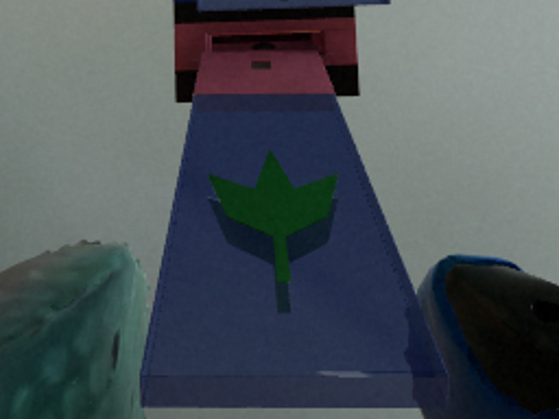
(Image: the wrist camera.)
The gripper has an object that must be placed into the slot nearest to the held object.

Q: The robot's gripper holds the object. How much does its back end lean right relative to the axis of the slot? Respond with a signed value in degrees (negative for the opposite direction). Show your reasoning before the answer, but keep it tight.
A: Leading end at [259, 58]
50 mm back along its center line: [274, 198]
If it were straight, that would be at [279, 135]
The difference has a component of 5.1 px left
At about 7.64 px/mm, that's 5.1 / 7.64 = 0.7 mm
Its back end leans asin(0.7 / 50) = 1° that way, so its leading end points right
Answer: -1
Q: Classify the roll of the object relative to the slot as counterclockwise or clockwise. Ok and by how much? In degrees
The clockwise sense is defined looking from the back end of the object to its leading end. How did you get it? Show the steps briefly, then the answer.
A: Across its leading end, its midline runs from [201, 58] to [318, 58]
Matched to the slot, that would run from [201, 59] to [318, 57]
So it's rolled about 1° clockwise
Answer: 1° clockwise
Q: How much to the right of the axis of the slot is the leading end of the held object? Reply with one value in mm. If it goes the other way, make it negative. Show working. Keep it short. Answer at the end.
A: Leading end at [259, 58], slot at [266, 43]
Gap along the axis ≈ 9.6 mm
Pushed straight in, it lands at [257, 50]
Its miss has a component of 8.8 px left
Scale that way ≈ 4.16 px/mm
Offset = 8.8 / 4.16 = 2.1 mm
Answer: -2.1
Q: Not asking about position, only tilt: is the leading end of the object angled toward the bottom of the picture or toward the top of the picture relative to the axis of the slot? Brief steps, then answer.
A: Leading end at [259, 58]
50 mm back along its center line: [274, 198]
If it were straight, that would be at [279, 135]
The difference has a component of 65.3 px toward the bottom of the picture
At about 7.99 px/mm, that's 65.3 / 7.99 = 8.2 mm
Its back end leans asin(8.2 / 50) = 9° that way, so its leading end points toward the top of the picture
Answer: up
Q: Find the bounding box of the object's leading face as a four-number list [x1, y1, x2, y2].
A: [201, 50, 318, 66]
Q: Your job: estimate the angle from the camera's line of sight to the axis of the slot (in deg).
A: 10
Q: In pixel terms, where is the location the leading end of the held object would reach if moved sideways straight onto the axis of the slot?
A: [269, 50]
